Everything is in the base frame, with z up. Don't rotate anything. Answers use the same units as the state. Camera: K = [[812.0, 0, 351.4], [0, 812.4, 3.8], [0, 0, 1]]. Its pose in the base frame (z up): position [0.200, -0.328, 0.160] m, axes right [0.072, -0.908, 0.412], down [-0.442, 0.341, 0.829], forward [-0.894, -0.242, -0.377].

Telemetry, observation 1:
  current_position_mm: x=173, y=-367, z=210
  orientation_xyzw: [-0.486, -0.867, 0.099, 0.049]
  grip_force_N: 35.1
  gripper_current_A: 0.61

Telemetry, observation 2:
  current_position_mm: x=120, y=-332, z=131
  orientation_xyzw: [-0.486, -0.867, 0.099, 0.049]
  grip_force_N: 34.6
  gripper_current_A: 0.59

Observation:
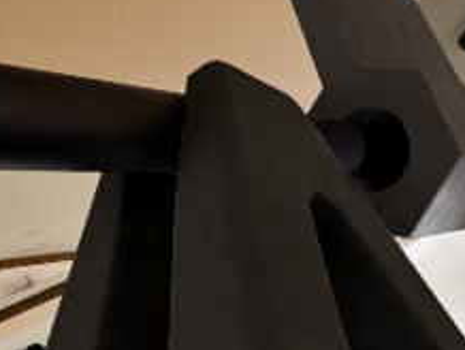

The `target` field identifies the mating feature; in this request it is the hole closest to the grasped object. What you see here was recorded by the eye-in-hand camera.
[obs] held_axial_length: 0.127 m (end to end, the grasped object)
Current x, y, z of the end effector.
x=120, y=-332, z=131
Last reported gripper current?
0.59 A
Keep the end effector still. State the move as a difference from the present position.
x=0, y=0, z=0
